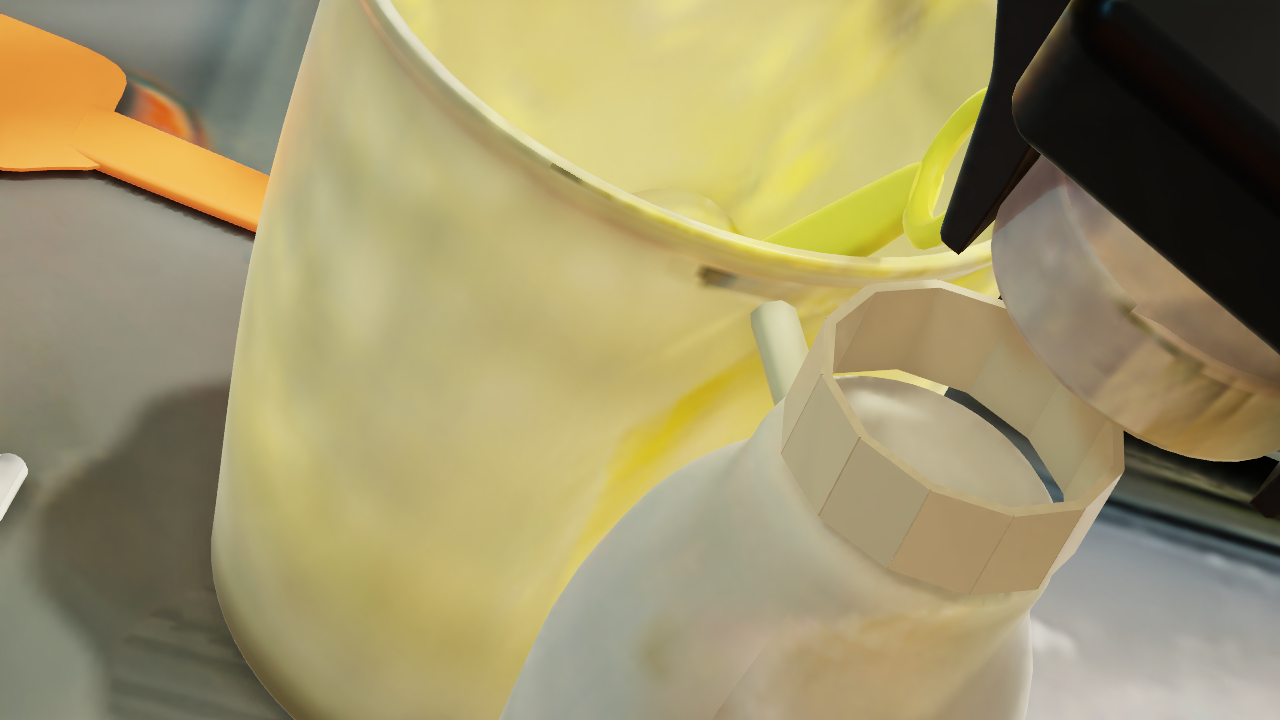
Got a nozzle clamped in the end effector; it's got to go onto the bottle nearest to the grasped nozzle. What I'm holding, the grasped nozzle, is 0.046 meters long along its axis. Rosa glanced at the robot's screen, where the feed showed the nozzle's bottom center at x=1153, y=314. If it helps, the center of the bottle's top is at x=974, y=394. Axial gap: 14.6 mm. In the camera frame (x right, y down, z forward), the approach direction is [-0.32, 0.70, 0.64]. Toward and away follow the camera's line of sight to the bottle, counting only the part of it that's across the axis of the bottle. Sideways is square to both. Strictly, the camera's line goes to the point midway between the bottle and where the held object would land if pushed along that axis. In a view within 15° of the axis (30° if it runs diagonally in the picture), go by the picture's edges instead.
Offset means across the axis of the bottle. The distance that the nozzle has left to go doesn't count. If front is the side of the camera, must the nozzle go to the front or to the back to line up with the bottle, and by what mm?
To the front, 11.2 mm.
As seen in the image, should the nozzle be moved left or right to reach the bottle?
Left
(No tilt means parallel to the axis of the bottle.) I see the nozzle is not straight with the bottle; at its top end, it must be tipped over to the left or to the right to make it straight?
It must be tipped to the left.
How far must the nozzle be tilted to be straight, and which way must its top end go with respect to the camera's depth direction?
7 degrees, top end away from the camera
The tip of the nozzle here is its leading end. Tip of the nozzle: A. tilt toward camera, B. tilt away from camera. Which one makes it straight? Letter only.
A
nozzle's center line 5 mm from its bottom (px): x=1174, y=289
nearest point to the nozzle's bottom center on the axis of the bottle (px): x=1022, y=306
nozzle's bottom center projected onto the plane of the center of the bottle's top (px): x=1102, y=401
